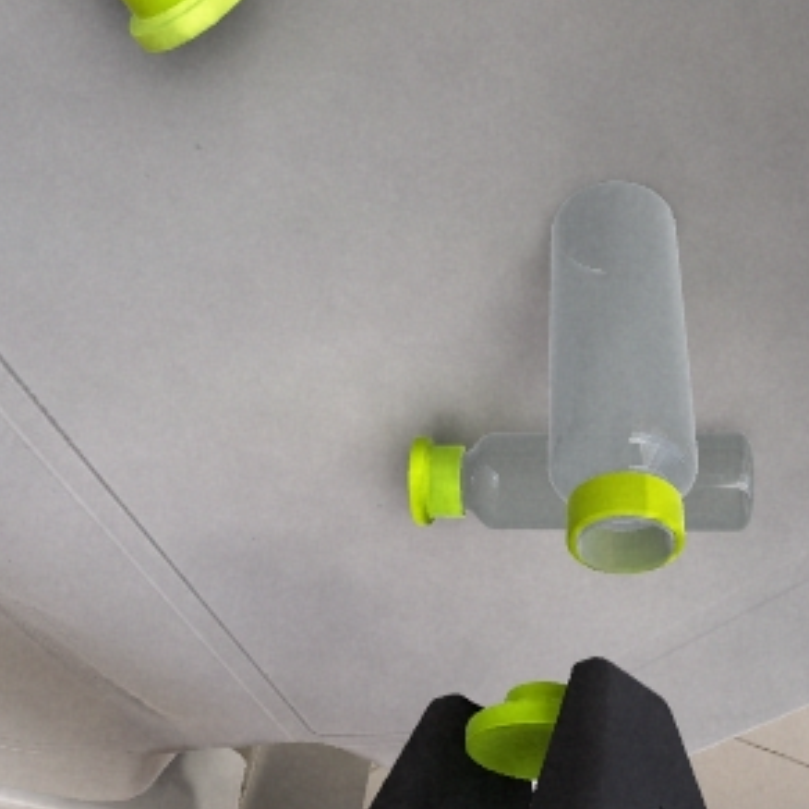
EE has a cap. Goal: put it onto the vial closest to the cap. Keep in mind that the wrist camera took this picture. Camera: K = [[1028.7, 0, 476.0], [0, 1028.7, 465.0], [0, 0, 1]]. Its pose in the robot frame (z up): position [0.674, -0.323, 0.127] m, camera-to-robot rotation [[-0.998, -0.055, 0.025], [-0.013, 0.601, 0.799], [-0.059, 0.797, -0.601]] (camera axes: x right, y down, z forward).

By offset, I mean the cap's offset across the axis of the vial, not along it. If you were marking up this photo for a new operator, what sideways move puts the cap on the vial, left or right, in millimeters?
Right, 9.0 mm
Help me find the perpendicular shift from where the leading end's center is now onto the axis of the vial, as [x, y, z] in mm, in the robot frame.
[-8.7, -3.2, 0.0]
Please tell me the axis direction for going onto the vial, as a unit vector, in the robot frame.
[0.00, 0.00, -1.00]
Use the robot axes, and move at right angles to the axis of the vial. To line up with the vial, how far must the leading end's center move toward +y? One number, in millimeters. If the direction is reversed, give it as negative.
-3.2
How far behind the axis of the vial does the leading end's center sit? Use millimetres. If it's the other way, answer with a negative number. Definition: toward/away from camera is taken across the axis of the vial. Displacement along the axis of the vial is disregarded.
2.3
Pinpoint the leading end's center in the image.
[548, 698]
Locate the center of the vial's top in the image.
[625, 545]
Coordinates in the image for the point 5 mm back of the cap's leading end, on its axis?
[547, 741]
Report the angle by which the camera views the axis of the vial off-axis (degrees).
57
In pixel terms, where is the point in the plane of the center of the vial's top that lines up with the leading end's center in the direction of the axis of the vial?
[551, 555]
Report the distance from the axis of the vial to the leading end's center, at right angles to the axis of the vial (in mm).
9.3
